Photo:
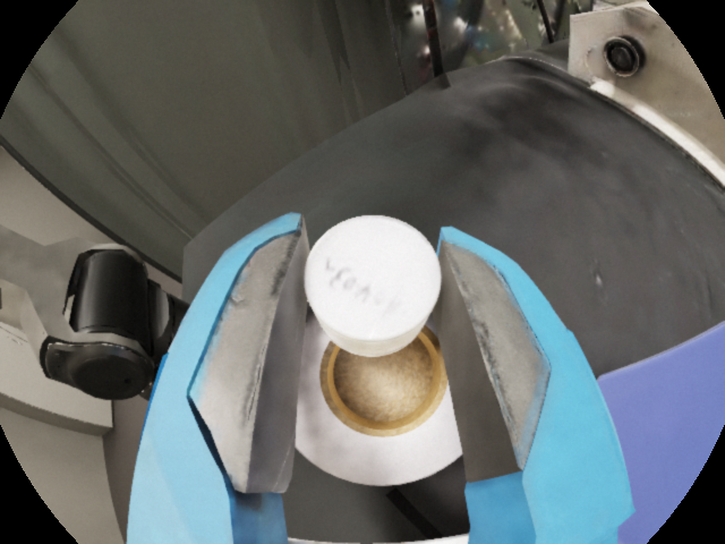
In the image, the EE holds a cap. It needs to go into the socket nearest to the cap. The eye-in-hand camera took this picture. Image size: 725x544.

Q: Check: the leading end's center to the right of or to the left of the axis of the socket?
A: Left
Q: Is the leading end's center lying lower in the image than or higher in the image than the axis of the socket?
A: Higher
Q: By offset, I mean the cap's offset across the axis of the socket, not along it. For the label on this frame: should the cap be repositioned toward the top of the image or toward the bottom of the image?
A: Bottom
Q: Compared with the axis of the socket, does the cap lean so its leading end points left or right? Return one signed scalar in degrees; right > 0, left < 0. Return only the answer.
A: -1
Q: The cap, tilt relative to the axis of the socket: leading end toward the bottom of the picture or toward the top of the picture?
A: Down
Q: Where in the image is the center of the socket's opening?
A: [384, 374]
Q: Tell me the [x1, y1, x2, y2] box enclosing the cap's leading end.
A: [315, 248, 429, 356]
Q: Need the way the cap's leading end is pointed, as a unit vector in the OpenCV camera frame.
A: [0.03, 0.42, 0.91]
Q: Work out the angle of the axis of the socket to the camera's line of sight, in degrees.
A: 4 deg
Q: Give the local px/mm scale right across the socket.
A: 2.8
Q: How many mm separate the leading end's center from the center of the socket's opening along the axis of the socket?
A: Unclear from nearly end-on: probably 0 to 10 mm. A look from the side would help.
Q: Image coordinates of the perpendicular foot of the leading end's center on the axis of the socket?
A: [385, 375]
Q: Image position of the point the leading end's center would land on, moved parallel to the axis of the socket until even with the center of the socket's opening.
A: [372, 302]
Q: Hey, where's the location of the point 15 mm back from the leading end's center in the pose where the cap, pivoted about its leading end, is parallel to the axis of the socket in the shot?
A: [371, 287]
